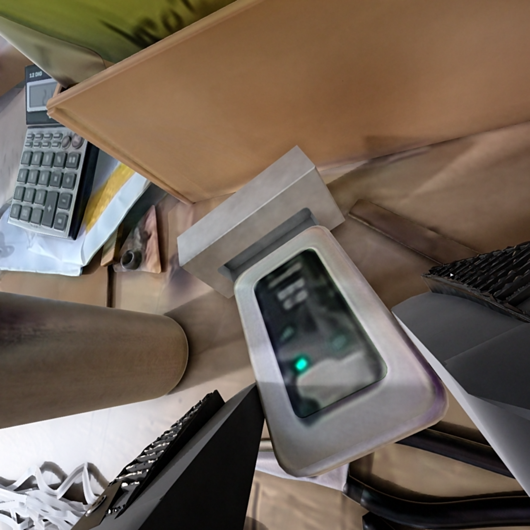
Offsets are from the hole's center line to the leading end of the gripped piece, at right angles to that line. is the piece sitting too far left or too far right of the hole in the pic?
too far right
